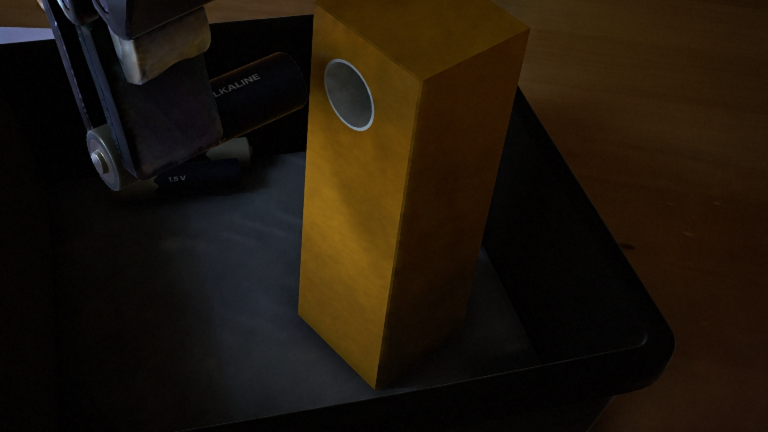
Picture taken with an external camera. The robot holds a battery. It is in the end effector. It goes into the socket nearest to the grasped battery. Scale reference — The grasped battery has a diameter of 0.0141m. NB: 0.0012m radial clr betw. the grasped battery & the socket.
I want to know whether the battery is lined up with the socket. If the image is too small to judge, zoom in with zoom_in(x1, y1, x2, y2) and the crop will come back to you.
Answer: zoom_in(160, 0, 430, 270)
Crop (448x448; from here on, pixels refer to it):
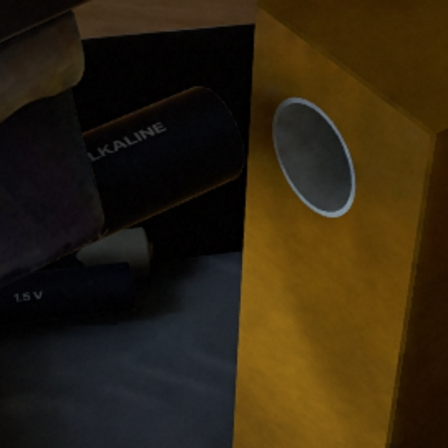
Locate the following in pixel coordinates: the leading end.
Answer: (216, 132)
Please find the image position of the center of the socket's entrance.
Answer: (313, 158)
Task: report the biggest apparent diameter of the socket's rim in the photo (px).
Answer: 117 px
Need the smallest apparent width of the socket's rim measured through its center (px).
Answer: 62 px
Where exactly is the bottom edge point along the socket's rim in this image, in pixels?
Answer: (337, 211)
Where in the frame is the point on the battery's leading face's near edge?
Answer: (237, 121)
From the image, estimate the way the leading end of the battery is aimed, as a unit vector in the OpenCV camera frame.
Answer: [0.78, -0.42, 0.47]
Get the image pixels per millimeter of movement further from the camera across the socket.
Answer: 3.8
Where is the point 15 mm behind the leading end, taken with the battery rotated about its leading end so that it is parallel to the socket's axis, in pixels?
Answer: (130, 170)
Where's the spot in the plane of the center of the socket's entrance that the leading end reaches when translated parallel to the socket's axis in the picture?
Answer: (262, 111)
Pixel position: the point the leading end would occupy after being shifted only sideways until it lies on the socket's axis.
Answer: (267, 179)
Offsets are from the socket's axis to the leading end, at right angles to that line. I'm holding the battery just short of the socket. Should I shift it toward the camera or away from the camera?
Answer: I should shift it toward the camera.
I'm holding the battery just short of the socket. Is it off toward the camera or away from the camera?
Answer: It's off away from the camera.
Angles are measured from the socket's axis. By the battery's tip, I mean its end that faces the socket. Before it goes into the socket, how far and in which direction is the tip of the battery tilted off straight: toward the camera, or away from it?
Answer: 3° toward the camera
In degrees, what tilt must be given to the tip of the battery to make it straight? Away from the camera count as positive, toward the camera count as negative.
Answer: +3°
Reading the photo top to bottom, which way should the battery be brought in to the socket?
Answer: Toward the bottom
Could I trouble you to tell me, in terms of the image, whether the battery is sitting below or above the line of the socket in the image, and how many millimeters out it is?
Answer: Above, 9.0 mm
